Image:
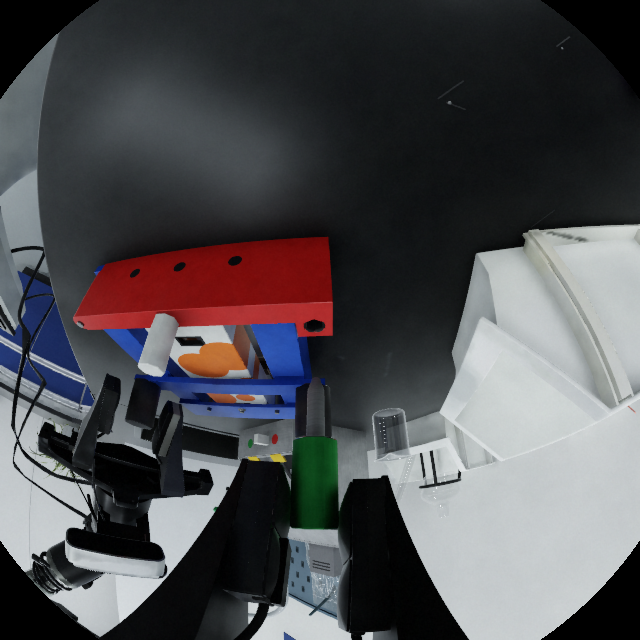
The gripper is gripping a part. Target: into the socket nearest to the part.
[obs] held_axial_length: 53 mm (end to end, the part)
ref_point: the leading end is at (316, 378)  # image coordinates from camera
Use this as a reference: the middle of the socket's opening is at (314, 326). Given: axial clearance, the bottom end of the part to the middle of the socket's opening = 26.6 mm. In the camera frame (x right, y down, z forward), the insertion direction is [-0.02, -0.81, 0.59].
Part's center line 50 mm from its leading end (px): (314, 519)
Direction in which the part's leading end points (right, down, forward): [0.00, -0.74, 0.67]
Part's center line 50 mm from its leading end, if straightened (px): (318, 518)
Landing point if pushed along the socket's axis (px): (315, 320)
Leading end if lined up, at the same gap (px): (314, 383)

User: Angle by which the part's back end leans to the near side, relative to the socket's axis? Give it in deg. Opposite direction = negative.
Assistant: 6

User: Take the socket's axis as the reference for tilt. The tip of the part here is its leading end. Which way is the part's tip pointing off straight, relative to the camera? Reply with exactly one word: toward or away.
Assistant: away

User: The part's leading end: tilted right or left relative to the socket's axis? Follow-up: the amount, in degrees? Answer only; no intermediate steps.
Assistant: Right, 1 deg

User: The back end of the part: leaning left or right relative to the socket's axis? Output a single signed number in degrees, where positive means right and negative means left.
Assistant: -1

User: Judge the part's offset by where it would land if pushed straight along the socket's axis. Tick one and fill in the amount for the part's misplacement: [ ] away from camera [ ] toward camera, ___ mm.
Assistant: Toward camera, 4.6 mm

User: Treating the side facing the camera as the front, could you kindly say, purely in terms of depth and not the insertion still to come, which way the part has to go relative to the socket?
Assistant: Toward the back
